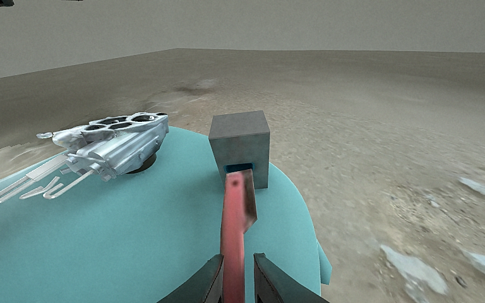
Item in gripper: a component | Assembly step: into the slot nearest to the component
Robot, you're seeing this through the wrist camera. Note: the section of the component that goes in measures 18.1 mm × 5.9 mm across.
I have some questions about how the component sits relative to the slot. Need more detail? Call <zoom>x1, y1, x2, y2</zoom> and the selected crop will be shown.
<zoom>140, 113, 330, 303</zoom>
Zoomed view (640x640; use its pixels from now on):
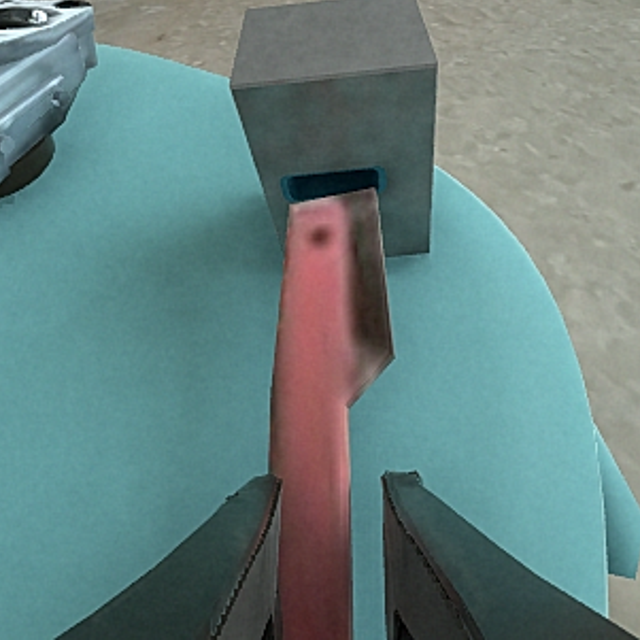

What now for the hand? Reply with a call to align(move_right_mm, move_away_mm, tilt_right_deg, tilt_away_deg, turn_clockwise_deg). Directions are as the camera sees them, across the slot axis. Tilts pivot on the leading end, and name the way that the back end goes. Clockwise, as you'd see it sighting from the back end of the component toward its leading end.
align(0.2, 1.7, 0, -7, 6)

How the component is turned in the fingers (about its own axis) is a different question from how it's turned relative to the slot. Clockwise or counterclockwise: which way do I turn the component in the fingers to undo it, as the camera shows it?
clockwise

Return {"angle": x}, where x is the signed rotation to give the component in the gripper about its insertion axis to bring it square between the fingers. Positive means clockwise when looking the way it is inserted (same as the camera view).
{"angle": 13}

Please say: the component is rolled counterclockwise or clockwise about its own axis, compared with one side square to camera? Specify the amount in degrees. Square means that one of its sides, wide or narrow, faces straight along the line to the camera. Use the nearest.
Counterclockwise, 11 deg
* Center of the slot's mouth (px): (333, 184)
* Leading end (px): (333, 198)
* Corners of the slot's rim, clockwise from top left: (285, 177), (378, 167), (380, 191), (291, 200)
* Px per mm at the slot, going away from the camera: 3.1
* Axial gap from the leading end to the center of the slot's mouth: 5 mm
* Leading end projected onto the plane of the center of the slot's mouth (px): (332, 179)
